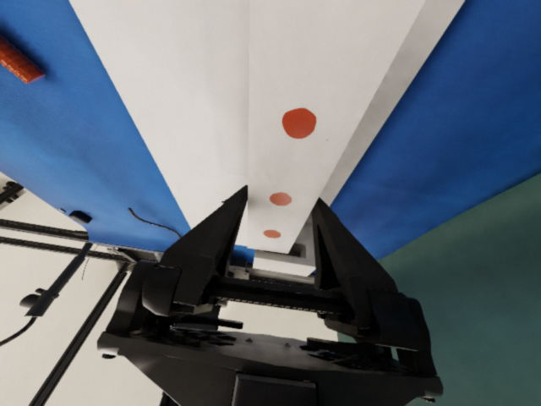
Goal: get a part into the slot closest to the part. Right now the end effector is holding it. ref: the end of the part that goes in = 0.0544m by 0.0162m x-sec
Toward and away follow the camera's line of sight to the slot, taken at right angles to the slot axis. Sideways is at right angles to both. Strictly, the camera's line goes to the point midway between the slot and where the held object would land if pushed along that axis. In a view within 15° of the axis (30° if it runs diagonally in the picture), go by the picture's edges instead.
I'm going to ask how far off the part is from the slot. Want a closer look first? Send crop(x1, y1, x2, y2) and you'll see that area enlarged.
crop(150, 90, 350, 290)
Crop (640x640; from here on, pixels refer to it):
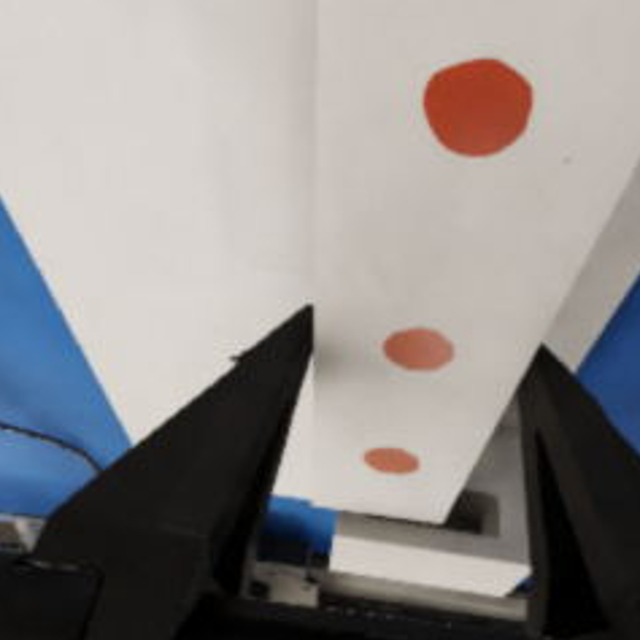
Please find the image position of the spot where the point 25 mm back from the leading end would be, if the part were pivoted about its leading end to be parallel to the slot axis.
(386, 470)
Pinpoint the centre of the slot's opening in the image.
(433, 505)
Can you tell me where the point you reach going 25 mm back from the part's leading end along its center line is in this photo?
(386, 470)
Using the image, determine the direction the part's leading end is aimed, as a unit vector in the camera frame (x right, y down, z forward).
[-0.12, 0.61, 0.79]
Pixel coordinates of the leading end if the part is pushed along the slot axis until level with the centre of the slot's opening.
(378, 499)
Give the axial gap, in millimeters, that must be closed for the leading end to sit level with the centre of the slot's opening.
Unclear from this far: about 0 to 18 mm. A closer look would help.
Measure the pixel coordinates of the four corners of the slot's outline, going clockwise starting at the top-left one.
(370, 474), (498, 494), (499, 538), (364, 516)
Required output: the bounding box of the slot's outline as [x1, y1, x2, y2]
[364, 474, 499, 538]
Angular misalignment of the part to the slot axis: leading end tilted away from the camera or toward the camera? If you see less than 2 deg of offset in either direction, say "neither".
neither
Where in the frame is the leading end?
(379, 497)
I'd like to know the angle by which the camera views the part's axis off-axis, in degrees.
23.9
